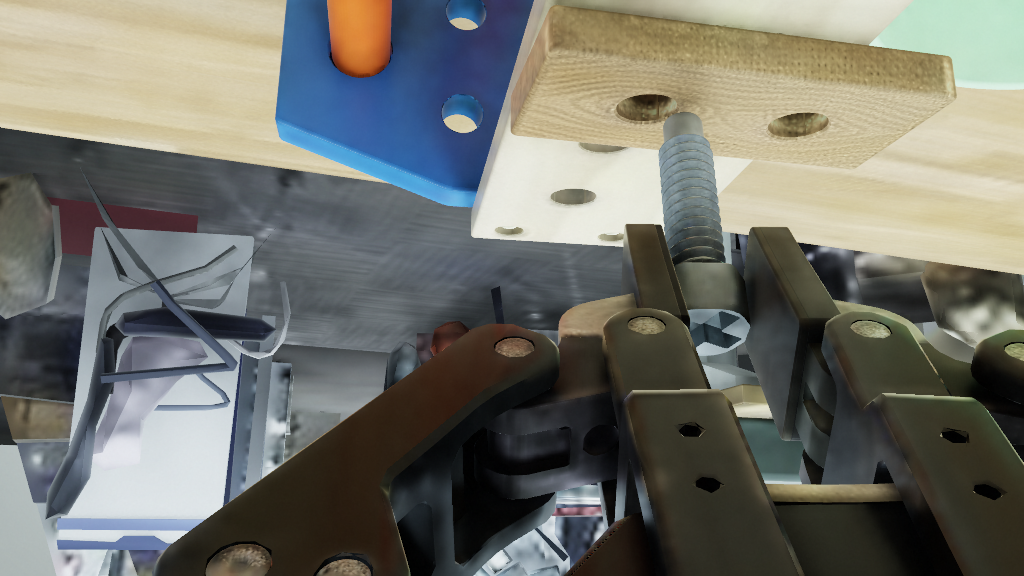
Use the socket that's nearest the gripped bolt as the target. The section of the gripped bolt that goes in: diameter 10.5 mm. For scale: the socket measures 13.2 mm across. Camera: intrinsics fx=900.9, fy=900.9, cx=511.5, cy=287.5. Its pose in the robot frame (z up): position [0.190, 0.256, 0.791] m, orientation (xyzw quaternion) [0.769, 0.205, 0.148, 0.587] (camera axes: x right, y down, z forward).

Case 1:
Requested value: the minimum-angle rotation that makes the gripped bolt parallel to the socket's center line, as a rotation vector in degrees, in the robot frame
[15, 10, 0]
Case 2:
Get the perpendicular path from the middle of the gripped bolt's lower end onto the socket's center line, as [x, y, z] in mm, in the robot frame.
[-5.4, -5.3, 0.0]
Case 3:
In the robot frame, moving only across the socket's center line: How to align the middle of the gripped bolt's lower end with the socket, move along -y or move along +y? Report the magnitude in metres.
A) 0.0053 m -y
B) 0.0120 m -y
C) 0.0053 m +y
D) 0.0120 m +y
A
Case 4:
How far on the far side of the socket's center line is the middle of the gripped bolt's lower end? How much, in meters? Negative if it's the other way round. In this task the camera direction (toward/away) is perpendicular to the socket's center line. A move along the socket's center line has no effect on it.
-0.0006
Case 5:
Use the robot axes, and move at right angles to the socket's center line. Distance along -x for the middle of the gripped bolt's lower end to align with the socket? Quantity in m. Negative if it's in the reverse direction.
0.0054
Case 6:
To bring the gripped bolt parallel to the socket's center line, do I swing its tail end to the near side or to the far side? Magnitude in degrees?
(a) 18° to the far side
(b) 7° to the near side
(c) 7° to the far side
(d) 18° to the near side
a
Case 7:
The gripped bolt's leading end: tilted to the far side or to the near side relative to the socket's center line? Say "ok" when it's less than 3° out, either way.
far side
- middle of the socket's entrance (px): (646, 109)
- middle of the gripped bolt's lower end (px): (682, 124)
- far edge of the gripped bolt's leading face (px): (682, 137)
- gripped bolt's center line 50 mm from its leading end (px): (702, 323)
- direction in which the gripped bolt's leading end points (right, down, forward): [0.03, -0.83, 0.55]
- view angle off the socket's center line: 63°
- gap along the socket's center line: 0.0044 m
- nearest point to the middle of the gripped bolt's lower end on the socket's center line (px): (647, 127)
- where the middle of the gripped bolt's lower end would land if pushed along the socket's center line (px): (681, 105)
